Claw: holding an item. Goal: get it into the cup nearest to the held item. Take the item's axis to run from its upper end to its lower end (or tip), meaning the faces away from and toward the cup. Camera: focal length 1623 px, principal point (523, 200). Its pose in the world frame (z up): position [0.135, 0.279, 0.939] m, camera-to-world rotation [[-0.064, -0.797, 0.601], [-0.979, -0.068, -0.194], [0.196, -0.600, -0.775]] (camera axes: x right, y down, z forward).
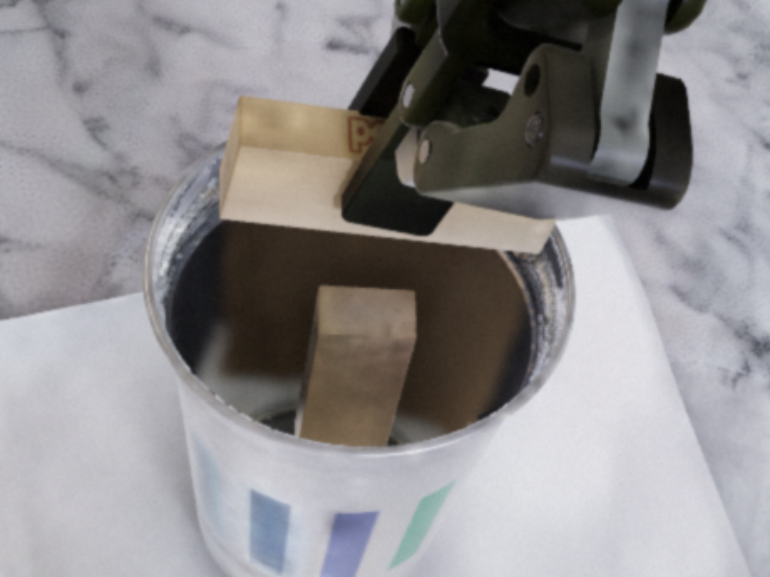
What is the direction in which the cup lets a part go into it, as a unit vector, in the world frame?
[0.00, 0.00, -1.00]
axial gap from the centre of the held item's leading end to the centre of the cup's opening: 11 mm
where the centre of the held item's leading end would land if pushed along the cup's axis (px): (376, 240)

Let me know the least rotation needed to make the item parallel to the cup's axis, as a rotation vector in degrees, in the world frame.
[-7, -2, 0]
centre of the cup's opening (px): (365, 272)

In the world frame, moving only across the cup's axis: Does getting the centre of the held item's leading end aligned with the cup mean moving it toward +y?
yes

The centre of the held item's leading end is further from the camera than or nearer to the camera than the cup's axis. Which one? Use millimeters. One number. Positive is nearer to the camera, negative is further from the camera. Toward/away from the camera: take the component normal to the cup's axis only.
-10

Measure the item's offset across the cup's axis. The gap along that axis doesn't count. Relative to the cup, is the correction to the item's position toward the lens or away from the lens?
Toward the lens
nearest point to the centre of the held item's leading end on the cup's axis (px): (371, 244)
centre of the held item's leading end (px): (382, 212)

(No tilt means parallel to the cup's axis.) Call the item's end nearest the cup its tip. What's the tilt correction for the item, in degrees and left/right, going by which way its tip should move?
6° right

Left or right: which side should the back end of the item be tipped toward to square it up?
Left
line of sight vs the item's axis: 41°

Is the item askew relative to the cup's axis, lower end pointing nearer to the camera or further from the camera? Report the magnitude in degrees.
3° nearer
